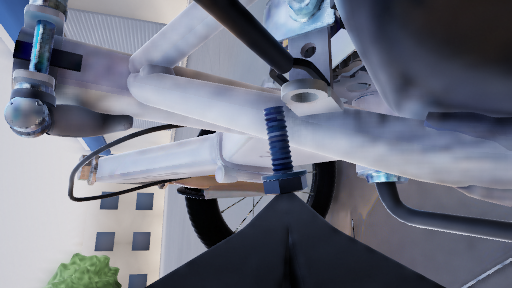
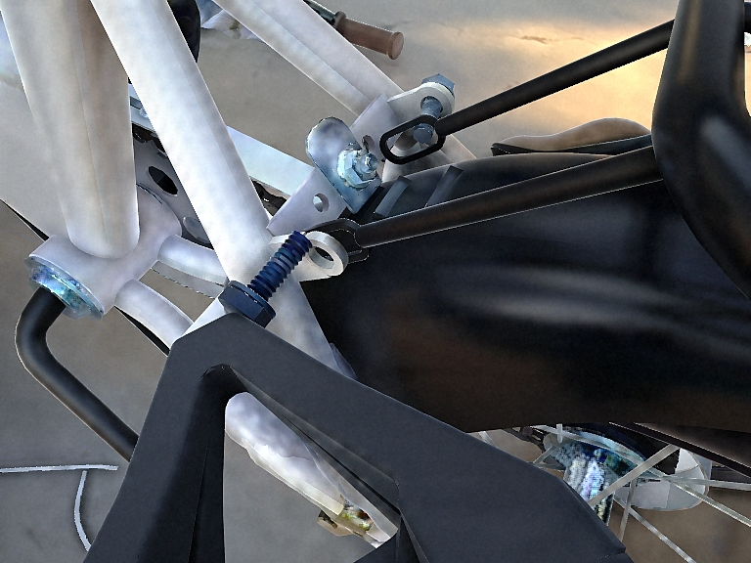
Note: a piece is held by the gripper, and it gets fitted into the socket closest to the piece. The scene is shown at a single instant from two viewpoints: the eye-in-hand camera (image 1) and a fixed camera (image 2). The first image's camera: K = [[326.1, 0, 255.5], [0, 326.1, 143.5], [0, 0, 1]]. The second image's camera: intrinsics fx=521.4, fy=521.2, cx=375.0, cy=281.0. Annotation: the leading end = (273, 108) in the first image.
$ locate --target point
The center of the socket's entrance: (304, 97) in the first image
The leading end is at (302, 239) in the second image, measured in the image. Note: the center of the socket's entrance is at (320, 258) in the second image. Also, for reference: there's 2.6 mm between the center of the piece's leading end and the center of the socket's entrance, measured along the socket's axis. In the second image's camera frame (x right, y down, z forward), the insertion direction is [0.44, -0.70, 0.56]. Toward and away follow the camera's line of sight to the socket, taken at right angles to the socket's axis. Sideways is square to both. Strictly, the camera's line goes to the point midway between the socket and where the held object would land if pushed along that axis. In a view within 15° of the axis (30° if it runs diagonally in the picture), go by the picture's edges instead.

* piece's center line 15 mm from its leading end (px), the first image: (282, 165)
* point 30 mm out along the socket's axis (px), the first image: (305, 215)
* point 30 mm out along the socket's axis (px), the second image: (247, 357)
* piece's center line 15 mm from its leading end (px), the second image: (259, 290)
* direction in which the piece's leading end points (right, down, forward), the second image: [0.55, -0.76, 0.35]
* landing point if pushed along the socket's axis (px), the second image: (308, 231)
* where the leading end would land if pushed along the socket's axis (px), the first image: (273, 99)
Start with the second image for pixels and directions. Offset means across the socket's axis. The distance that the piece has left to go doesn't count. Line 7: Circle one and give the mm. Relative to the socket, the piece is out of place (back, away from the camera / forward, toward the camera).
Forward, toward the camera, 5.5 mm
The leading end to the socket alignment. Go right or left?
right
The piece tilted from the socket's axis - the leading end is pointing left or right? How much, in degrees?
2 degrees right
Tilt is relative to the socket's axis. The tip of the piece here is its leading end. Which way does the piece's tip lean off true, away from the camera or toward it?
Toward
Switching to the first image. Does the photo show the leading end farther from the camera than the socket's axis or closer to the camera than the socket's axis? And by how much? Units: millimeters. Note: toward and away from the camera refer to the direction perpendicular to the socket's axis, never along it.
0.6 mm farther
